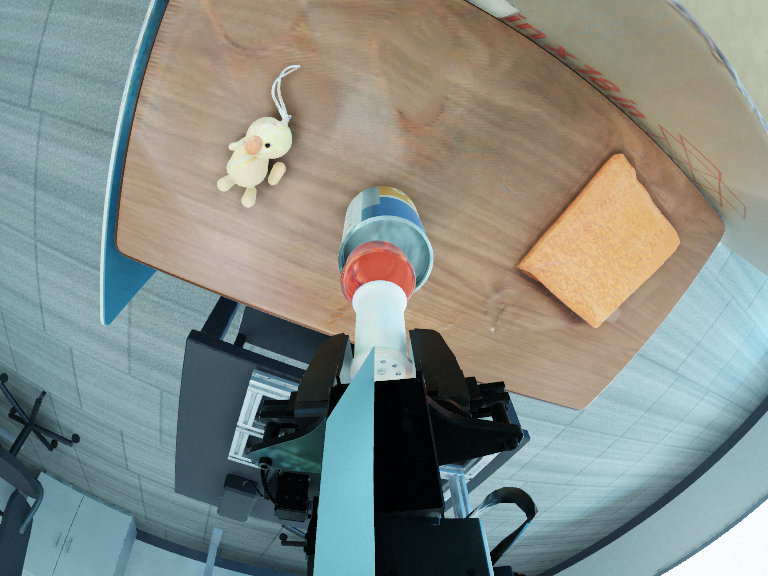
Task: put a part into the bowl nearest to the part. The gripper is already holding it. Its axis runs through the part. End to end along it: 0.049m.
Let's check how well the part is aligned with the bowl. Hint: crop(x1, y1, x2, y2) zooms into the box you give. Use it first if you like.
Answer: crop(270, 220, 480, 430)
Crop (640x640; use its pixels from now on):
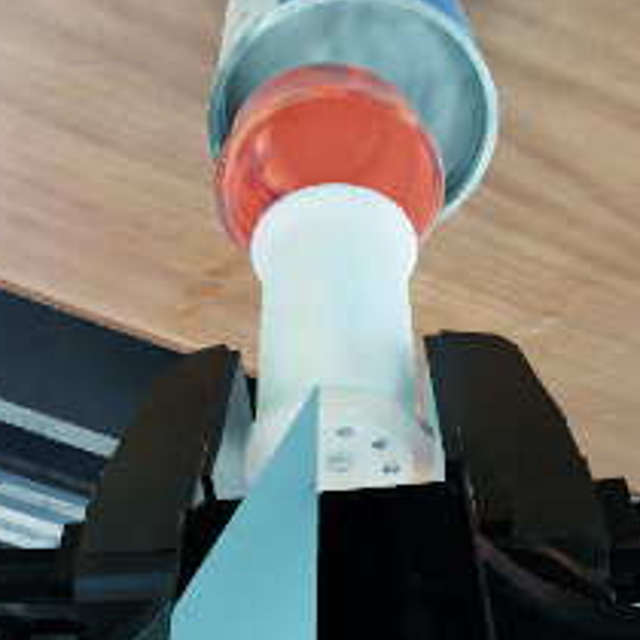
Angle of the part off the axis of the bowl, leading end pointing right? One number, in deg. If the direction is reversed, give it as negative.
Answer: 1
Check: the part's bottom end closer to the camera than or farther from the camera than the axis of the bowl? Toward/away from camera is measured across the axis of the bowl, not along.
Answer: Closer
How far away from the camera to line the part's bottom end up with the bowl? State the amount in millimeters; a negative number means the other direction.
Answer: 5.7
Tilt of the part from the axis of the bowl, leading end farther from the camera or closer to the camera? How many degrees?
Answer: Closer, 8°
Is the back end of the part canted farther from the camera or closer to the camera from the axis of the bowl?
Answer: Farther
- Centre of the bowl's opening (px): (329, 193)
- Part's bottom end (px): (334, 248)
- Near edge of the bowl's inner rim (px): (324, 97)
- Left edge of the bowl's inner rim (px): (224, 199)
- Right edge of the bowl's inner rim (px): (434, 187)
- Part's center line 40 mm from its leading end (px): (338, 420)
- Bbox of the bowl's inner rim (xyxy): [225, 98, 434, 279]
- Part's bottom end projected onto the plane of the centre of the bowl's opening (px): (329, 168)
